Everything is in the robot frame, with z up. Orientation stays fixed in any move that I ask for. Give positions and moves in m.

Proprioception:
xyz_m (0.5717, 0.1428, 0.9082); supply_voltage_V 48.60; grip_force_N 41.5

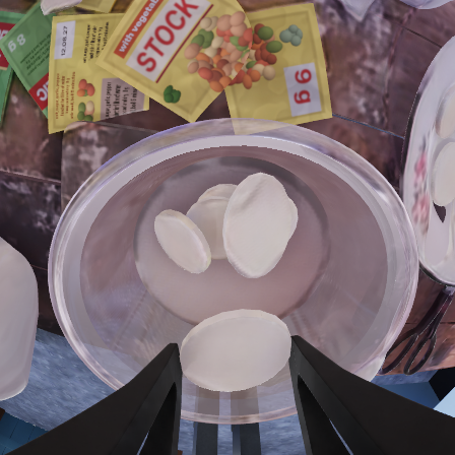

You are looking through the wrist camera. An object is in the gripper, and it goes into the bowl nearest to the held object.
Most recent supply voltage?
48.60 V

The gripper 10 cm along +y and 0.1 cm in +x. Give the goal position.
(0.5727, 0.2428, 0.9082)
